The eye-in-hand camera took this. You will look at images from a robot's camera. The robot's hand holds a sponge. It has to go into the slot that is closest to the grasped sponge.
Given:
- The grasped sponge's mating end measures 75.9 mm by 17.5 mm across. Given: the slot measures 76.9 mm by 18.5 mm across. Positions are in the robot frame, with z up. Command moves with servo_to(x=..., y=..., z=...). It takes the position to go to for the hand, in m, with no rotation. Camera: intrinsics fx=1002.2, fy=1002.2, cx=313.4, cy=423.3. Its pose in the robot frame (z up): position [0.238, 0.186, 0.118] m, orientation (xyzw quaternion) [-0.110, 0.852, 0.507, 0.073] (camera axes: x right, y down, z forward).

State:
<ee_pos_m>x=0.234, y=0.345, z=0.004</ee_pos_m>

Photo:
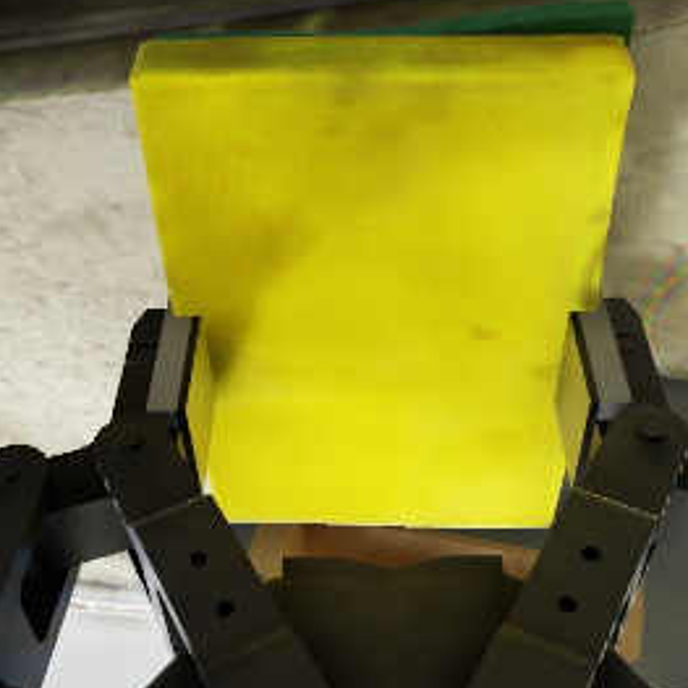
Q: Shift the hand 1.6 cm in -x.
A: servo_to(x=0.218, y=0.345, z=0.004)
